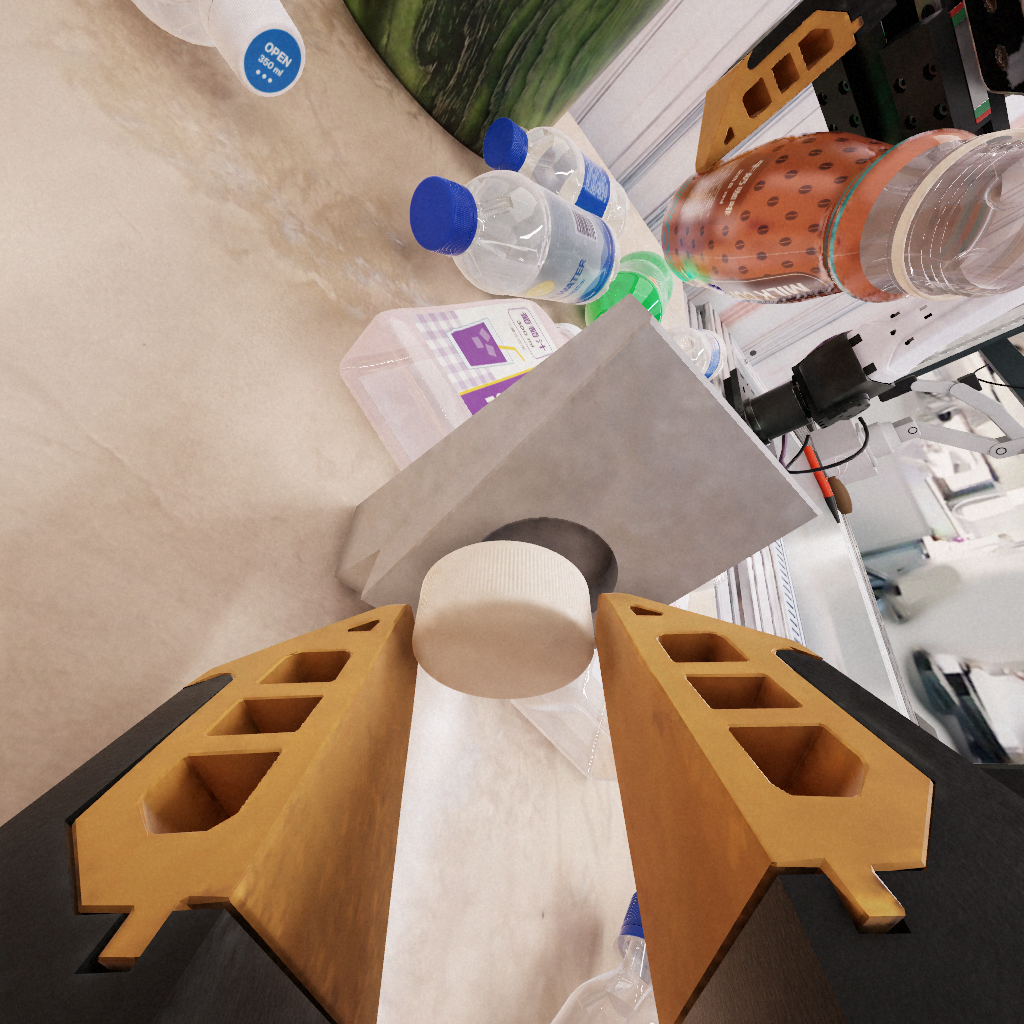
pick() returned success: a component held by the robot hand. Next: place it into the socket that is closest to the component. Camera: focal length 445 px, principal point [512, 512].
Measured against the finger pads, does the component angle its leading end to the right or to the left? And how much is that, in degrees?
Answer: right, 3°

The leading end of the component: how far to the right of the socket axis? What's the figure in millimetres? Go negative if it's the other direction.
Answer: -8

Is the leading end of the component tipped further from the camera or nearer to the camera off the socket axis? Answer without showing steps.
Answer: nearer

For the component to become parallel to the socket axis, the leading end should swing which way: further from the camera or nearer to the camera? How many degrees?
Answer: further, 4°

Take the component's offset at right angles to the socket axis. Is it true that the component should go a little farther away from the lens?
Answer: Yes

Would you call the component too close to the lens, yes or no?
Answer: Yes
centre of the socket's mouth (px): [542, 577]
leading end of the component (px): [505, 600]
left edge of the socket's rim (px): [467, 576]
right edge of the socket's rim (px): [617, 579]
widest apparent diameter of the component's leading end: 167 px
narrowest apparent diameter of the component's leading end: 108 px
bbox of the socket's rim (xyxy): [467, 517, 617, 627]
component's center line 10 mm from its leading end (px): [503, 640]
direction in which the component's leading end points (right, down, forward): [0.01, -0.64, 0.77]
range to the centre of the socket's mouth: 11.0 cm
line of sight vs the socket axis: 44°
